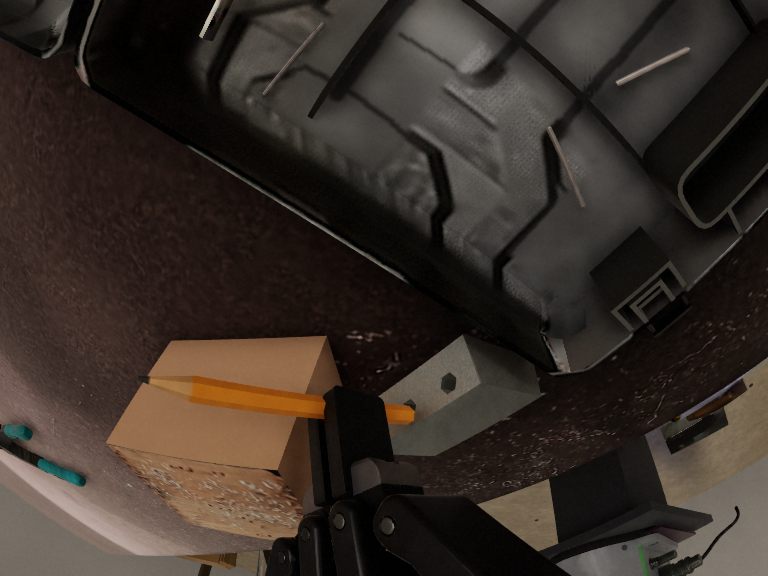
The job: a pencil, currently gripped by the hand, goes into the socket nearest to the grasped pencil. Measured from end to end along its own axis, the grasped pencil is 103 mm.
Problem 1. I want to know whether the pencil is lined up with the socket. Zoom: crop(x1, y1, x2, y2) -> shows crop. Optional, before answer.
crop(360, 370, 460, 470)
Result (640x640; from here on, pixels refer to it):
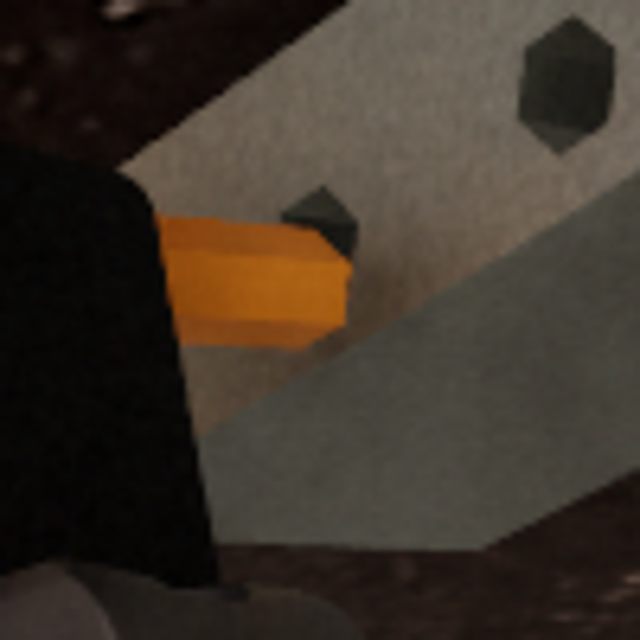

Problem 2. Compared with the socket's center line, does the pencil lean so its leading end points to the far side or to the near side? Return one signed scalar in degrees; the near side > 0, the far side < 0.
-4

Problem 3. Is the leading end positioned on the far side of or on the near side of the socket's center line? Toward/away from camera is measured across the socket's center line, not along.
near side

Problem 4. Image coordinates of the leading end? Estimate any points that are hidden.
(308, 289)

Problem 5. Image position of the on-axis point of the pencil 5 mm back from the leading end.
(253, 285)

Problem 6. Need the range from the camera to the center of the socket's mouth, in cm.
17.4 cm

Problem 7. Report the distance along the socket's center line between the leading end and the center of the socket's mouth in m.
0.0071 m

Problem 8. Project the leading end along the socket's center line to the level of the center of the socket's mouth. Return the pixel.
(386, 299)
